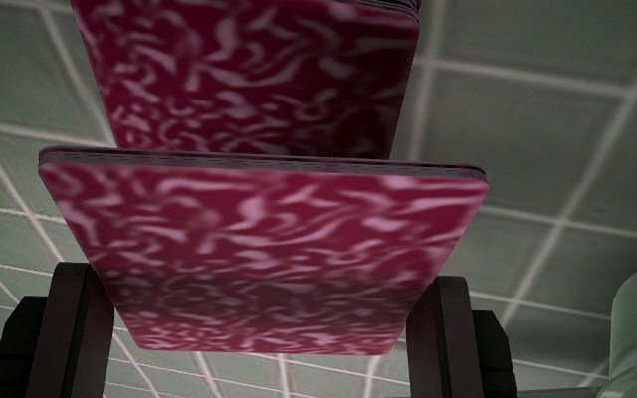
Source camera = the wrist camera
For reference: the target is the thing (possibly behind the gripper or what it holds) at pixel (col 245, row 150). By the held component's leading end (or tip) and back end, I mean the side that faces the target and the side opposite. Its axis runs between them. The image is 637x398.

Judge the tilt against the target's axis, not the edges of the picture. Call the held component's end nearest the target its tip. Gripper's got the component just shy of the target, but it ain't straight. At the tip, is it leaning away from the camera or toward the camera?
Toward
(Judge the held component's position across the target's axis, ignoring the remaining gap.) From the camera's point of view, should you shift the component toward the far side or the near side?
The far side
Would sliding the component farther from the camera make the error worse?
No
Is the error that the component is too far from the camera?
No
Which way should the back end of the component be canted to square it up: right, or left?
It should be canted left.
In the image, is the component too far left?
No
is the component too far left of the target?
no
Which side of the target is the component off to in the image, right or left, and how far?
Right, 9.8 mm
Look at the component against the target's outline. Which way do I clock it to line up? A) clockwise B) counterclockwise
B
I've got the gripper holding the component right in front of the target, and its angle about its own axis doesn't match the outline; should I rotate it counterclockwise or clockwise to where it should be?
Rotate it 2.0° counterclockwise.
